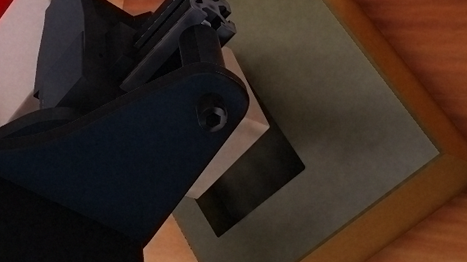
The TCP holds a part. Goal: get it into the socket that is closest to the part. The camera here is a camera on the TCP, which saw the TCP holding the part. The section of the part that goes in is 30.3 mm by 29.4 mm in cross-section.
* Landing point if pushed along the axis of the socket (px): (234, 129)
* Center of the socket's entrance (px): (231, 157)
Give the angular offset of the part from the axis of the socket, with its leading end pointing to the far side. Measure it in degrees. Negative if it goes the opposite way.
-16
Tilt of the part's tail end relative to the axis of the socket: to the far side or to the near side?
Far side
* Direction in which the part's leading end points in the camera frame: [0.79, 0.27, 0.55]
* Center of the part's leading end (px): (214, 124)
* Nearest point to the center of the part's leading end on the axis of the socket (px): (211, 153)
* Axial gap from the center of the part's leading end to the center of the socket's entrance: 10.1 mm
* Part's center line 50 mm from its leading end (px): (60, 71)
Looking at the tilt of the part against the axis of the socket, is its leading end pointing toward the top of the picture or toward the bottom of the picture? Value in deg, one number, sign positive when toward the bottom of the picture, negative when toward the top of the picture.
3
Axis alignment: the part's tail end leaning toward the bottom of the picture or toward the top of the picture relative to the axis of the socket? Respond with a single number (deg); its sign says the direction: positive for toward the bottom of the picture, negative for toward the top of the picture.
-3
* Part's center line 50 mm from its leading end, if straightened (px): (93, 89)
